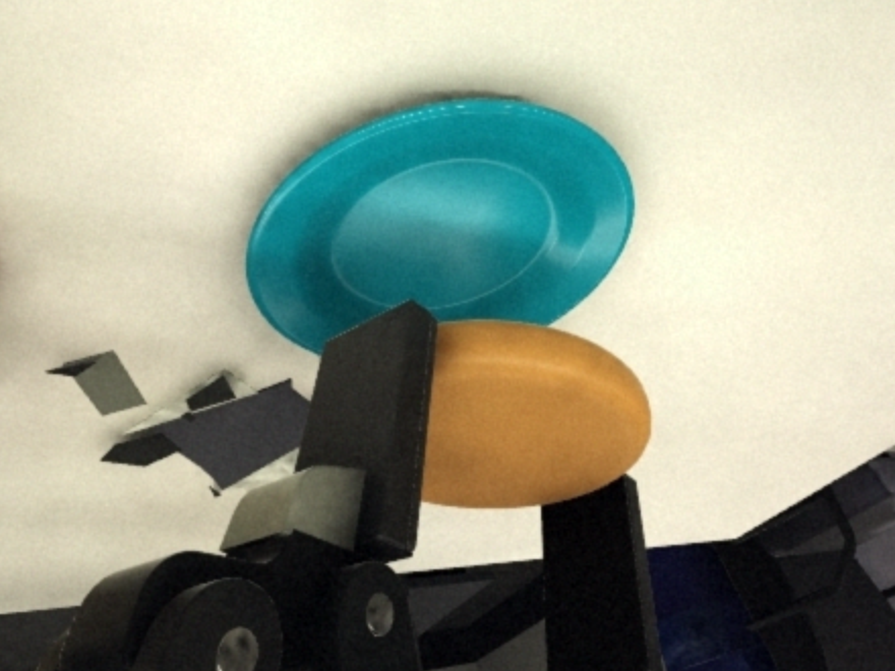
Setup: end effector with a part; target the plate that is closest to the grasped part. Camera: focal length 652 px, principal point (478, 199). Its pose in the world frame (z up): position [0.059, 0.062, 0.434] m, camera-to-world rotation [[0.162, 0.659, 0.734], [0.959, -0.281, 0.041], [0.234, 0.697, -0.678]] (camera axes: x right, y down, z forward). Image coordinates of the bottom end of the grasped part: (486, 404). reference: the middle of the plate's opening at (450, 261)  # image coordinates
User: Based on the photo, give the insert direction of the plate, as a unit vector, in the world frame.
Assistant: [0.00, 0.00, -1.00]
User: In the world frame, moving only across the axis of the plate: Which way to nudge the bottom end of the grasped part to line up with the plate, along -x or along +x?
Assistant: +x
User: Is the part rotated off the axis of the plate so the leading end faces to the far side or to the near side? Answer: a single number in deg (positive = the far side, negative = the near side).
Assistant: 4
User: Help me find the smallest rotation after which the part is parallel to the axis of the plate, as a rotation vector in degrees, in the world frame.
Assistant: [-14, 4, 0]
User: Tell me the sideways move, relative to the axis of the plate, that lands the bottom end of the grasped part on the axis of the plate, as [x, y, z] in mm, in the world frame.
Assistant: [4.2, 0.5, 0.0]
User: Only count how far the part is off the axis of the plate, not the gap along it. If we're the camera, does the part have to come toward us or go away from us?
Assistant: away from us
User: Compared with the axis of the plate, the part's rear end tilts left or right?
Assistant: Left
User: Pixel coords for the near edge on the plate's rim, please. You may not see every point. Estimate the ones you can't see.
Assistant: (415, 129)
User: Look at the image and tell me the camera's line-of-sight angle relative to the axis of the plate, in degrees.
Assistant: 52
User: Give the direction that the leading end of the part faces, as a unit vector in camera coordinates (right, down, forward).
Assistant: [0.02, -0.70, 0.72]
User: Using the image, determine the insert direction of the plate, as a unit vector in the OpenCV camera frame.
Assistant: [-0.23, -0.70, 0.68]
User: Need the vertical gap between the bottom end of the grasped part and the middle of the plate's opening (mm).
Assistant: 42
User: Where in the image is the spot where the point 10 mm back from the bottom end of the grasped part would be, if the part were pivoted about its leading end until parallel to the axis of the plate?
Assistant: (498, 449)
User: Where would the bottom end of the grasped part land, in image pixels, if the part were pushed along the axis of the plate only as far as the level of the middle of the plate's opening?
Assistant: (445, 251)
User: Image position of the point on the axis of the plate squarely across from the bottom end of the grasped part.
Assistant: (491, 411)
